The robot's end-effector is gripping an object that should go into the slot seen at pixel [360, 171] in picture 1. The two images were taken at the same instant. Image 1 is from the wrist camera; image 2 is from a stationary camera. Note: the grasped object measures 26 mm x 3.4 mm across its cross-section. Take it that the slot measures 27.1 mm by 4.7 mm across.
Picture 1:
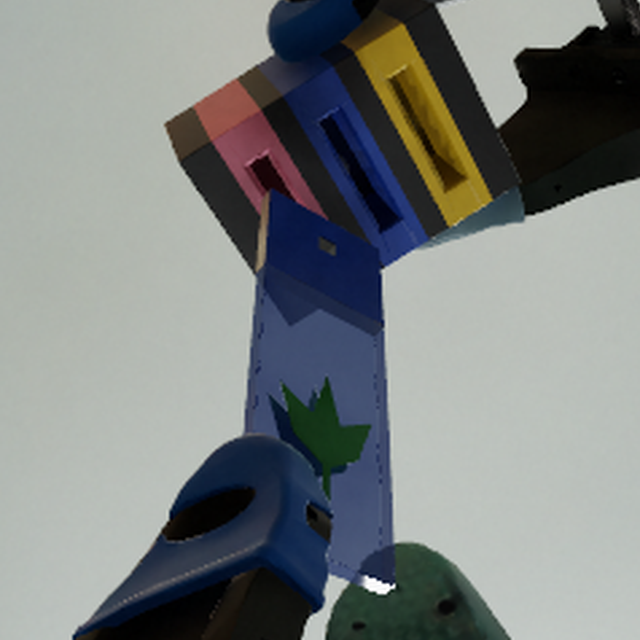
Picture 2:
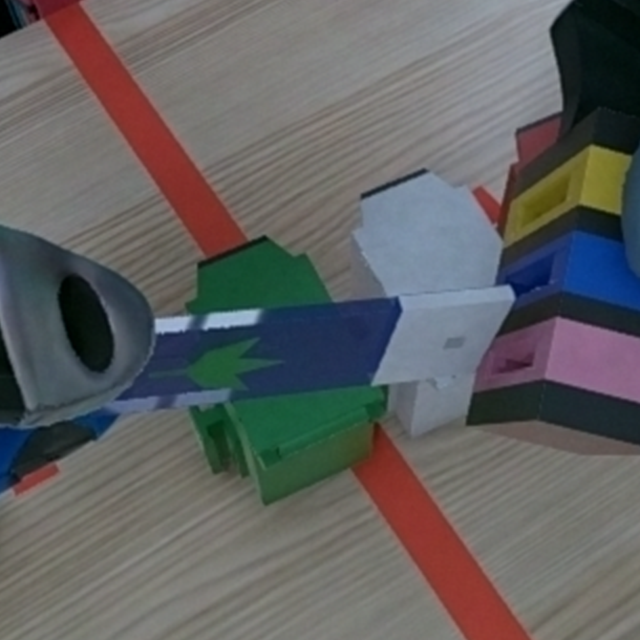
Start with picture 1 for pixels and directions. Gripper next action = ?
Swing the object's back end 14° to the right and 16° toward the top of the picture, pivoting on its leading end. Twist it 28° clockwise, as seen from its back end. Shift the object 9 mm to the right and 8 mm toward the top of the picture. Then push it straight in.
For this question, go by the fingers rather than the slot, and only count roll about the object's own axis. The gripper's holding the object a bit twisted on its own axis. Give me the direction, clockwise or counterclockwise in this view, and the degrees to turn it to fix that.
Clockwise, 14°
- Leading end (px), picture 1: [322, 224]
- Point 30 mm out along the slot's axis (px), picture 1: [411, 228]
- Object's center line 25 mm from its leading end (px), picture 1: [321, 312]
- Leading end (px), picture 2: [492, 331]
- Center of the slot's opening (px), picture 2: [526, 280]
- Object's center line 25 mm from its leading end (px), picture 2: [368, 344]
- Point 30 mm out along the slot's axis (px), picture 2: [380, 242]
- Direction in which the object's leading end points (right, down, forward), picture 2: [0.96, -0.10, 0.27]
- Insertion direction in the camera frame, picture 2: [0.96, 0.24, 0.12]
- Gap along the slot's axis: 5 mm
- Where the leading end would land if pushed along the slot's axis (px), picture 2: [518, 337]
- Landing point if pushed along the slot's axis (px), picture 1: [315, 214]
